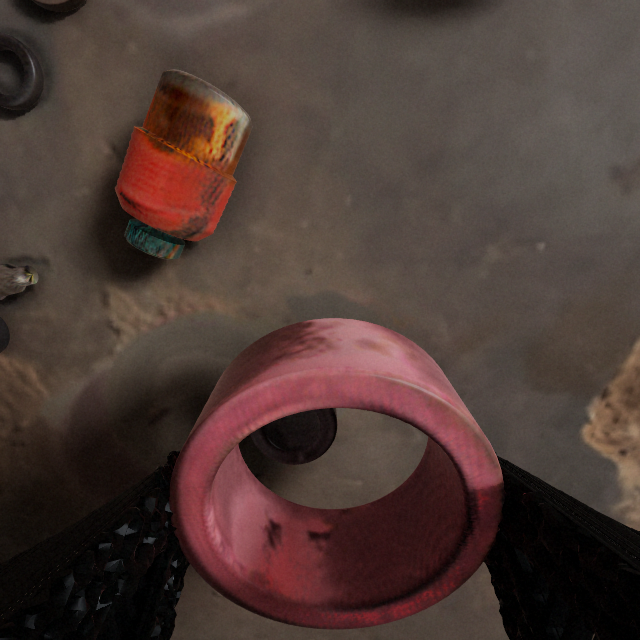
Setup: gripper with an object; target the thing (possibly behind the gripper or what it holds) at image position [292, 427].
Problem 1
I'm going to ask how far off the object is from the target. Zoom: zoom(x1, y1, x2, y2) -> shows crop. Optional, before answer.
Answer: zoom(160, 200, 520, 560)
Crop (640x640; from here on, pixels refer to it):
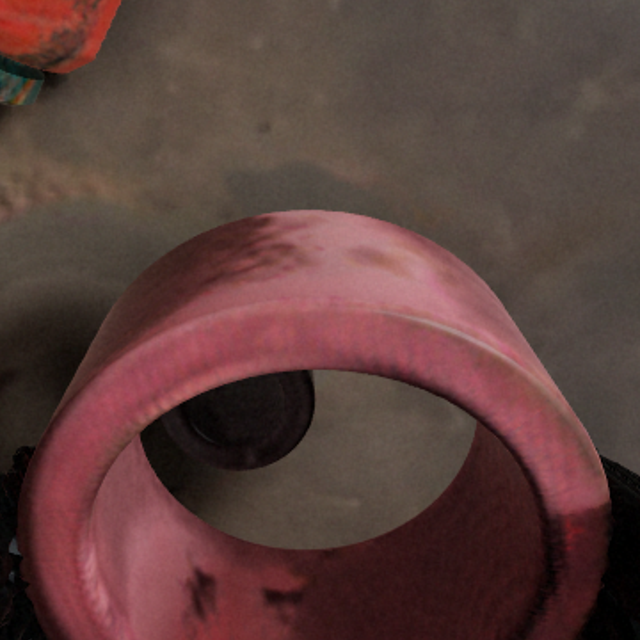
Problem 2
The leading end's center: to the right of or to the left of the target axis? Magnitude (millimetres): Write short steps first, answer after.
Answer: Leading end at (306, 416), target at (235, 404)
Gap along the axis ≈ 9.4 mm
Pushed straight on, it lands at (305, 386)
Its miss has a component of 68.3 px to the right
Scale that way ≈ 5.77 px/mm
Offset = 68.3 / 5.77 = 11.8 mm
=> Right, 11.8 mm
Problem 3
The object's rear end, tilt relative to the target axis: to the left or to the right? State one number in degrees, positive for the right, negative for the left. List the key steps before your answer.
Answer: Leading end at (306, 416)
20 mm back along its center line: (310, 511)
If it were straight, that would be at (310, 501)
The difference has a component of 1.3 px to the right
At about 7.71 px/mm, that's 1.3 / 7.71 = 0.2 mm
Its rear end leans asin(0.2 / 20) = 1° that way, so its leading end points to the left
=> +1
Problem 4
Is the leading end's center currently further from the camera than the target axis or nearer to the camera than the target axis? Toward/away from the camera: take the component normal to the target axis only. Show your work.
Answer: Leading end at (306, 416), target at (235, 404)
Gap along the axis ≈ 9.4 mm
Pushed straight on, it lands at (305, 386)
Its miss has a component of 21.6 px nearer to the camera
Scale that way ≈ 5.18 px/mm
Offset = 21.6 / 5.18 = 4.2 mm
=> Nearer
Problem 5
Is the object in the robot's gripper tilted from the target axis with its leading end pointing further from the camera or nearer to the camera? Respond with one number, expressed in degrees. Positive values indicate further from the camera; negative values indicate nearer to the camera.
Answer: -5
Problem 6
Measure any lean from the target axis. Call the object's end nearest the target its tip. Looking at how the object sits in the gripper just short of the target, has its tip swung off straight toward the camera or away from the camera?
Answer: Its tip has swung 5° toward the camera.
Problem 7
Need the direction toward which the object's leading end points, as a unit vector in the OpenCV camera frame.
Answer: [0.00, -0.33, 0.94]
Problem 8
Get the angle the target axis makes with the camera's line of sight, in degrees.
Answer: 31°
